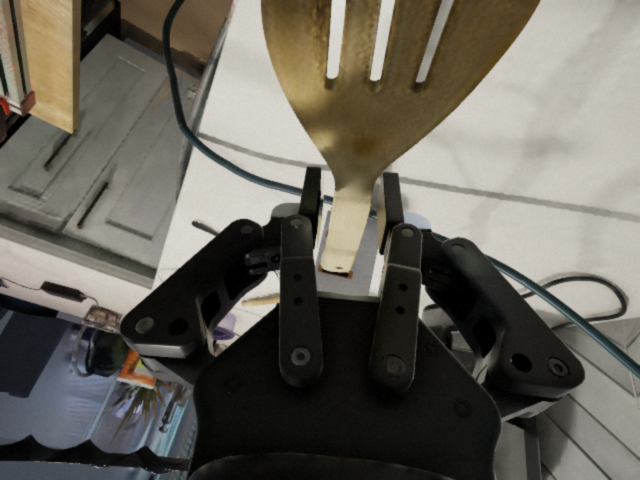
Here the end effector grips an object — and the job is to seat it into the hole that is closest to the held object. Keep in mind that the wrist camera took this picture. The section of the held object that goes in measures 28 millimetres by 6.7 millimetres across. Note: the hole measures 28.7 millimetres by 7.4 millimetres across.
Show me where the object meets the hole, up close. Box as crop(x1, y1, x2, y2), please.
crop(290, 190, 390, 290)
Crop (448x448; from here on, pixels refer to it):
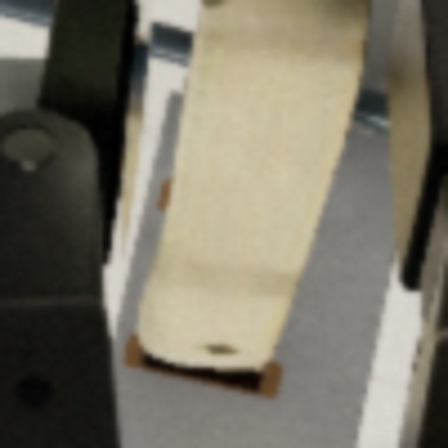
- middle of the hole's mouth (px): (203, 362)
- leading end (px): (204, 354)
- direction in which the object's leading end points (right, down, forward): [0.00, 0.31, 0.95]
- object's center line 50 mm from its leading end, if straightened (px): (204, 334)
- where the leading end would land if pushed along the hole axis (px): (204, 359)
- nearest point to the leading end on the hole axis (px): (203, 357)

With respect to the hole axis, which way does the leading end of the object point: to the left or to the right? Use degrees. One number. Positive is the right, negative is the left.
-2.4

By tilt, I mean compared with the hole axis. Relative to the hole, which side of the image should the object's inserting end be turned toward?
Right

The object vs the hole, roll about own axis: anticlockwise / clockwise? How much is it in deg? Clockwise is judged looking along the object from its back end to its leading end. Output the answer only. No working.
anticlockwise, 7.2°

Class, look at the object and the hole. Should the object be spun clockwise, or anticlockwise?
clockwise

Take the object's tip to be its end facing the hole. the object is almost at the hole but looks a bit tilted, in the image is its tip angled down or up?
its tip is angled down.
